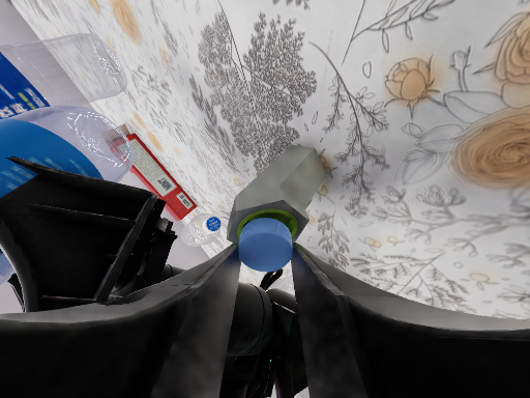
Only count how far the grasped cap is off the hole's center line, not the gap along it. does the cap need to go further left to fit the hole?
no

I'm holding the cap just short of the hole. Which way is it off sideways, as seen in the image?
Left.

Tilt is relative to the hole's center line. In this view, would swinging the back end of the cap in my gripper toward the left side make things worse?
Yes

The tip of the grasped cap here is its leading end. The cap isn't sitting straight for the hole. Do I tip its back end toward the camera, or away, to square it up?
Away
